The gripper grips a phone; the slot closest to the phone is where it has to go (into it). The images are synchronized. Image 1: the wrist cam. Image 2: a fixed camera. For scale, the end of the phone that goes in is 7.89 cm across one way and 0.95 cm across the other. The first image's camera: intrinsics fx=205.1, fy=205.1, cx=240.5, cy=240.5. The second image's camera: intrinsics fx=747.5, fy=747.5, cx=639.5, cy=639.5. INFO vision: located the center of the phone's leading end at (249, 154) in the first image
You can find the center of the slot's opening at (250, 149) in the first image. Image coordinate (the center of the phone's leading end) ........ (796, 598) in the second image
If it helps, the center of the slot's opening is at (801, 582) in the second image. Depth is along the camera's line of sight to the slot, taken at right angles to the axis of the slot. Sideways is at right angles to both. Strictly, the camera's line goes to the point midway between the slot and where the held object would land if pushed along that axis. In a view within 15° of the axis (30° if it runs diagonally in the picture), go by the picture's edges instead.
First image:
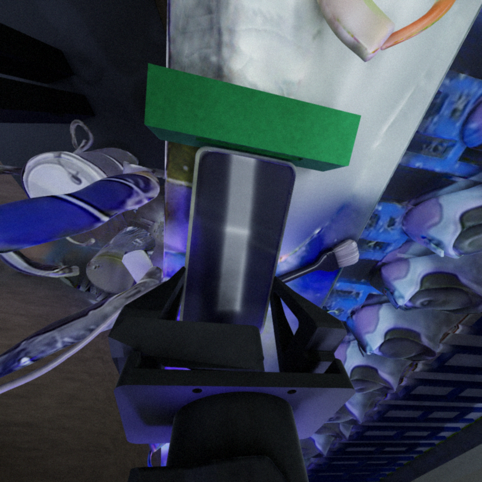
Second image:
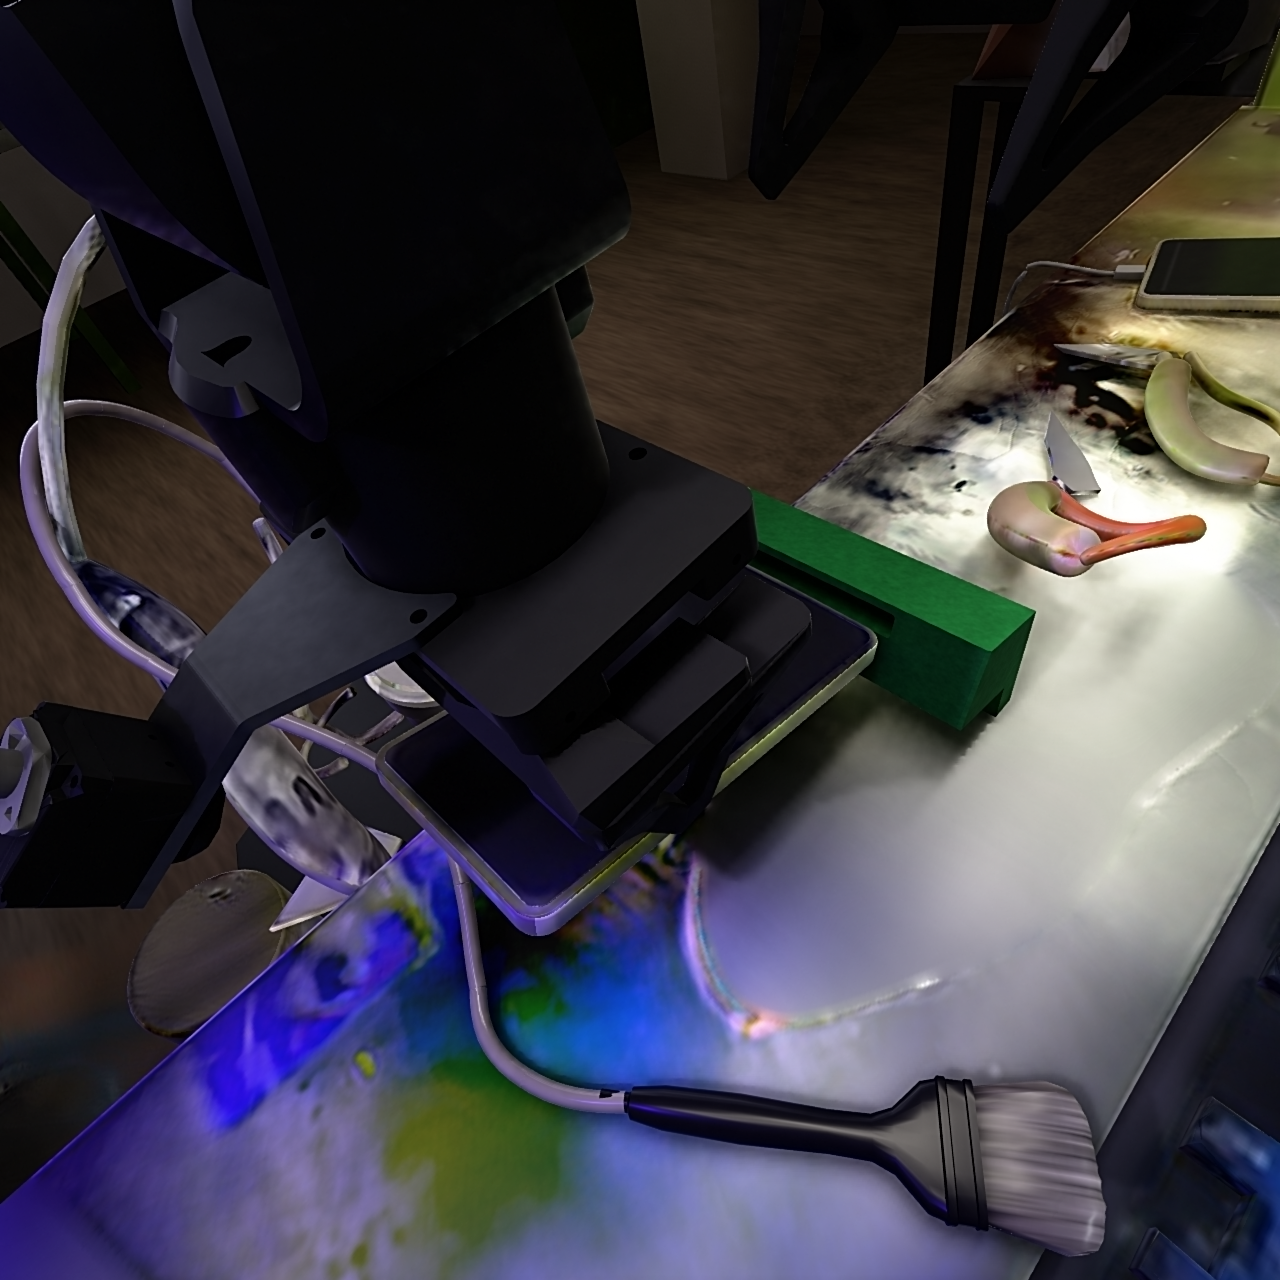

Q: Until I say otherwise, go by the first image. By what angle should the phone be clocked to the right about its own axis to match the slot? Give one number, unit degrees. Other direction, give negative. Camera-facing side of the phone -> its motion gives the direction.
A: -1

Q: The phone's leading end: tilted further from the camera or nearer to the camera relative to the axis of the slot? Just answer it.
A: Nearer

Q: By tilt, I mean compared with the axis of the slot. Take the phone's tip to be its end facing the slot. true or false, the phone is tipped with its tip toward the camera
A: true

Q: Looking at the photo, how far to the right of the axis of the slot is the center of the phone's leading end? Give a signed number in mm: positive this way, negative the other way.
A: -0.4

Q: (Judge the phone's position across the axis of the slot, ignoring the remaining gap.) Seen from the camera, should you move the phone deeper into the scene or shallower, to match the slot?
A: Shallower

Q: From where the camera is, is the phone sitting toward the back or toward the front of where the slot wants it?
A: back
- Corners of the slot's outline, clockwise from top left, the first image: (194, 136), (303, 158), (298, 161), (196, 140)
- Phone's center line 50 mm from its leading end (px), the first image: (239, 218)
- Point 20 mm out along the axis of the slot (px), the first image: (245, 177)
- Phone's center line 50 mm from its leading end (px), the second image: (711, 657)
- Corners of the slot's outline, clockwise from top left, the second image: (724, 533), (895, 616), (889, 639), (722, 554)
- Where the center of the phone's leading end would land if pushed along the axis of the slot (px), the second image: (799, 596)
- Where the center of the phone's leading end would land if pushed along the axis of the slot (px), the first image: (249, 151)

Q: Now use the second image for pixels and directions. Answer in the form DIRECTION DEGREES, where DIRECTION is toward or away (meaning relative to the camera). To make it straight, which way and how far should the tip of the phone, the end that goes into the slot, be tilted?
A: away 2

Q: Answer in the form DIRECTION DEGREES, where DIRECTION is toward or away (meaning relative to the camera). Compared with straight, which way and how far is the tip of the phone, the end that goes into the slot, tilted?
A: toward 2
